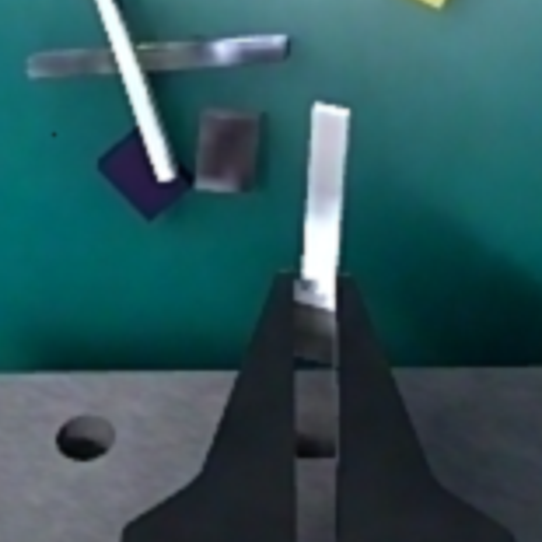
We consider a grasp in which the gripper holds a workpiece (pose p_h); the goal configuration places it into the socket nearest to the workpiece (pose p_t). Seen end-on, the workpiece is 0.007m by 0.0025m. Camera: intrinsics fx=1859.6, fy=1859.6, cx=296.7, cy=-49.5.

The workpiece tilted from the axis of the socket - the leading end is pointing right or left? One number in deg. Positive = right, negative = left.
-3.8
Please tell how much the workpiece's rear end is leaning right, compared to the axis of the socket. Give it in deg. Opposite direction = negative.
3.8
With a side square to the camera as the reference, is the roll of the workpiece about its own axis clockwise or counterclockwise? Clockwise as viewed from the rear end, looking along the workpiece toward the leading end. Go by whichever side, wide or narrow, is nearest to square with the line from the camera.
Clockwise
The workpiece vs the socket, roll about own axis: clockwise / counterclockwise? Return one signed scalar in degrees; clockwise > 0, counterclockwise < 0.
16.3
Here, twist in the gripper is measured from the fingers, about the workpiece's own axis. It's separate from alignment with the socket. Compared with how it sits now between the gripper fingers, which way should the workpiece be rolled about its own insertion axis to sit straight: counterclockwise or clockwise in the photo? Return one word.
counterclockwise
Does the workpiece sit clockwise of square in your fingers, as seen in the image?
Yes
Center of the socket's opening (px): (336,434)
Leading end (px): (313,349)
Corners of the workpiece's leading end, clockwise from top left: (280,330), (353,349), (346,368), (272,350)
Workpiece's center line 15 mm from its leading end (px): (321,230)
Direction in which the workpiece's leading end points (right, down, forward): [-0.04, 0.82, 0.58]
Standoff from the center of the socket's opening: 12.0 mm
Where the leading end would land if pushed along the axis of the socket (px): (315,437)
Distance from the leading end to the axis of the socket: 2.0 mm
